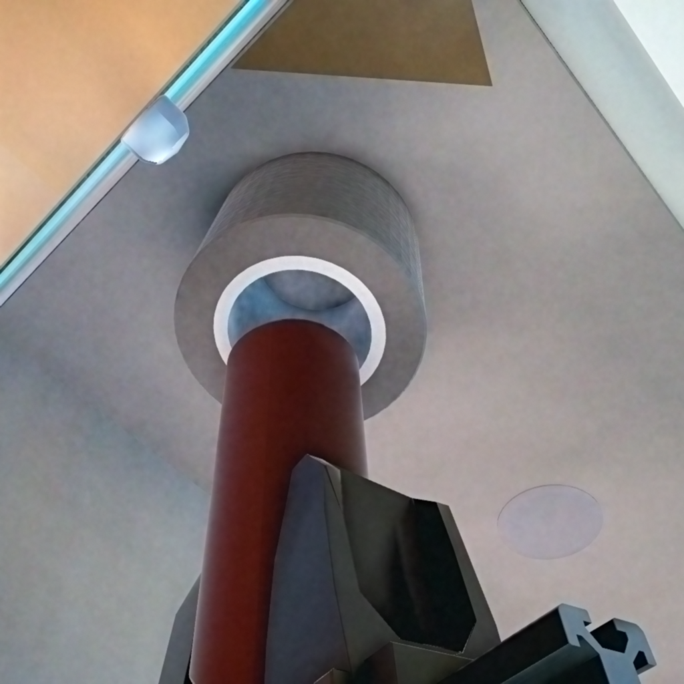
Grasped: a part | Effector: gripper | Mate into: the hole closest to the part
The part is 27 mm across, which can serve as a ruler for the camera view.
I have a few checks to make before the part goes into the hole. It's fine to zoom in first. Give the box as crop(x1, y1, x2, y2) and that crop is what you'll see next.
crop(180, 210, 490, 520)
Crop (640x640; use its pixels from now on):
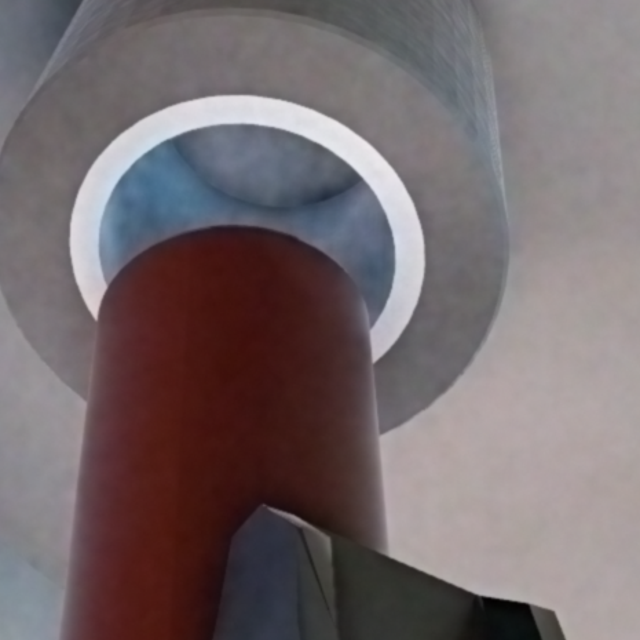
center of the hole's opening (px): (246, 258)
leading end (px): (233, 326)
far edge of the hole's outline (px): (222, 377)
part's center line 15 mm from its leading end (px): (232, 438)
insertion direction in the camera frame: [0.05, -0.52, 0.85]
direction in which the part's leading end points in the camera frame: [-0.04, -0.65, 0.76]
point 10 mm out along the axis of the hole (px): (235, 311)
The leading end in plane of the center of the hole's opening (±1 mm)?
no
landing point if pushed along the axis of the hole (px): (241, 289)
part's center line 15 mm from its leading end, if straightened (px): (215, 418)
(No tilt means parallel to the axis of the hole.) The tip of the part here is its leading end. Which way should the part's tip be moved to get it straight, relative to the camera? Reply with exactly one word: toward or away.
away
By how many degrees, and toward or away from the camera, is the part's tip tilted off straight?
8 degrees, toward the camera.
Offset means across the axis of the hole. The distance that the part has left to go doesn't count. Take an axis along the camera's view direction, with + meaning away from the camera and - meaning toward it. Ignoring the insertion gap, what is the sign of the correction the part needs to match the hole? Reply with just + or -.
-
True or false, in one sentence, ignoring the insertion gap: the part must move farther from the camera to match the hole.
False, it must not move farther from the camera.
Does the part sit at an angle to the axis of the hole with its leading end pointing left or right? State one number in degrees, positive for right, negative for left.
-7
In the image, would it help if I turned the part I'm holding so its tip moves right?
Yes
